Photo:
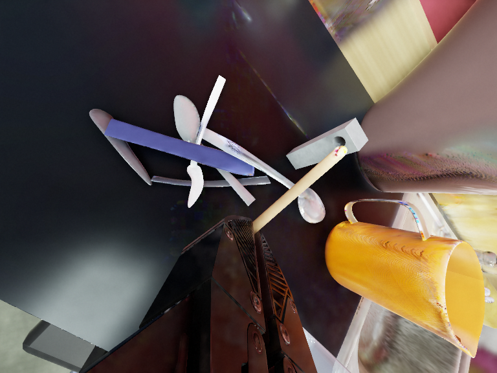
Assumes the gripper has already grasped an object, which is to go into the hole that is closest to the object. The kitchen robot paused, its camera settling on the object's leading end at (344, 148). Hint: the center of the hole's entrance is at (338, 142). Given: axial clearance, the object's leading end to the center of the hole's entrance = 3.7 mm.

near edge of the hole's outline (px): (342, 137)
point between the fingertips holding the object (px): (242, 235)
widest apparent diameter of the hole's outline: 13 px
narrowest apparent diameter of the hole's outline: 11 px
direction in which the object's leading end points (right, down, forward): [0.76, -0.63, 0.14]
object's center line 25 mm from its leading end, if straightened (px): (328, 165)
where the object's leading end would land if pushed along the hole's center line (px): (346, 145)
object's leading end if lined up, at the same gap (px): (336, 144)
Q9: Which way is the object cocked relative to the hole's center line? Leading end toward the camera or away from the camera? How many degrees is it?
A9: 11° toward
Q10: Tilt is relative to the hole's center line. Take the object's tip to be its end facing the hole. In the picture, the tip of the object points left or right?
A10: right
